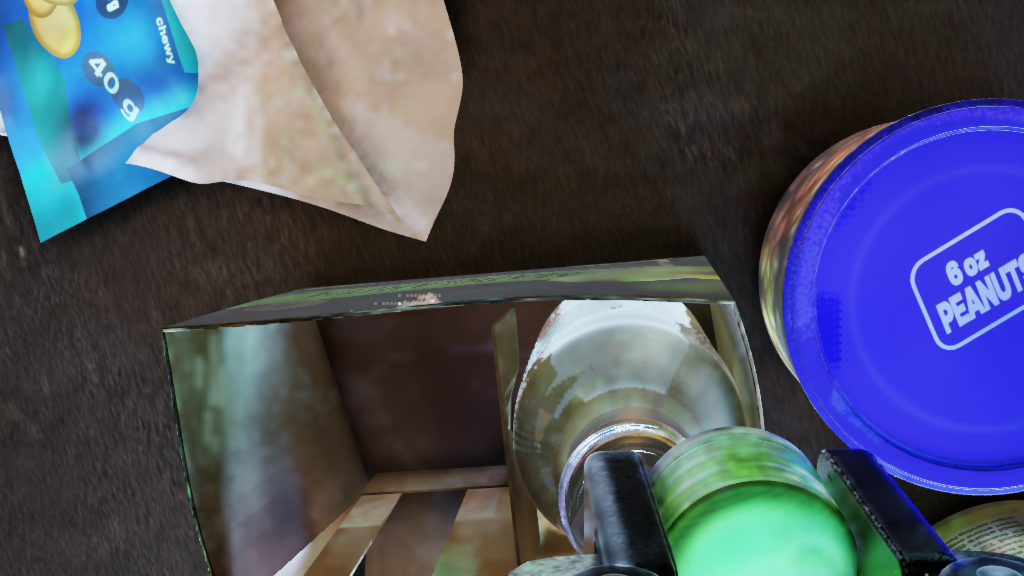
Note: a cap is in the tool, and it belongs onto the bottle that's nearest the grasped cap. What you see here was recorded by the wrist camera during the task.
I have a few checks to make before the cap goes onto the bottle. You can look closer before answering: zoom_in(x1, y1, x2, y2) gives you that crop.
zoom_in(450, 16, 1010, 576)
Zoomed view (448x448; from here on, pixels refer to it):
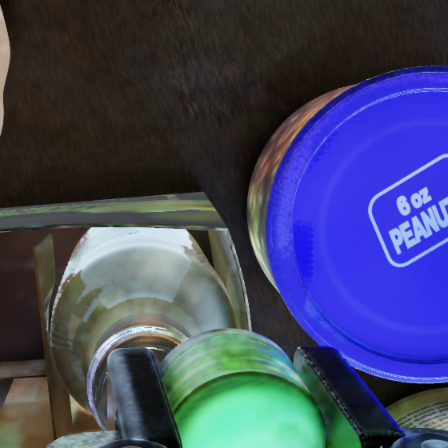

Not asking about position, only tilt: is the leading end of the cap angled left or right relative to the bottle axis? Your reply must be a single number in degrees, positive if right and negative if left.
-2

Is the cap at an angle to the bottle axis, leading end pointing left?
Yes

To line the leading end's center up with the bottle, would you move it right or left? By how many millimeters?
Left, 13 mm

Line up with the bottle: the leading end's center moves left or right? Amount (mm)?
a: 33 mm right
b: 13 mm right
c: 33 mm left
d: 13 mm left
d

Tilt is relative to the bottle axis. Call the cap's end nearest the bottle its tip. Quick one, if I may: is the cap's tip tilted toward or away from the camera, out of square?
Toward

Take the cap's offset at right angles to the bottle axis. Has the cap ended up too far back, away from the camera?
No

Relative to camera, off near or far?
Near
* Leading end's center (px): [224, 398]
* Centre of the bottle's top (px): [152, 414]
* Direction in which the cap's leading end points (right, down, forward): [-0.01, -0.26, 0.97]
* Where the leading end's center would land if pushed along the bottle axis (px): [215, 377]
